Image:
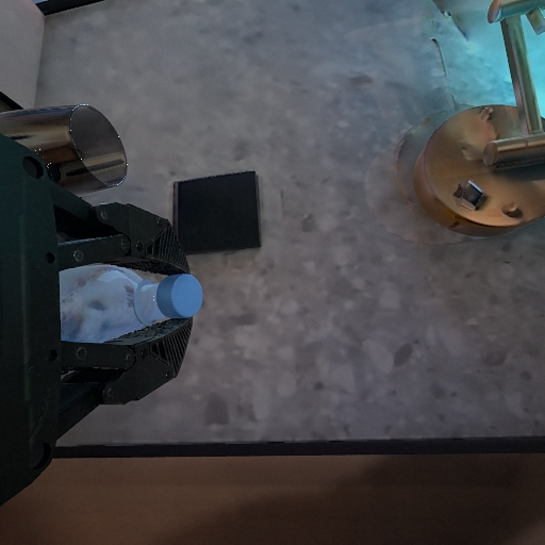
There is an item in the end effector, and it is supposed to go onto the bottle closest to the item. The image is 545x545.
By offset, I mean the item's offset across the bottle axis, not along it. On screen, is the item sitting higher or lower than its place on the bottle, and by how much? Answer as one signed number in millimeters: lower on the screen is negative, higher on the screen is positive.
+2.2 mm

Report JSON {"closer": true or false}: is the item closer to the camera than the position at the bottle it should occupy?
{"closer": false}

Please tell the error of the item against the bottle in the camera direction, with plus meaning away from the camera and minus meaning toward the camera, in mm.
+2.5 mm

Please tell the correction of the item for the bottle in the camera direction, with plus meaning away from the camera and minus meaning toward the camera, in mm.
-2.5 mm

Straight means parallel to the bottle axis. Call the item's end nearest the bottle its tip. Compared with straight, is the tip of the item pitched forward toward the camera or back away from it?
The tip is pitched back away from the camera.

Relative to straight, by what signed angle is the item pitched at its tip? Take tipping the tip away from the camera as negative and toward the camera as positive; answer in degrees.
-18°
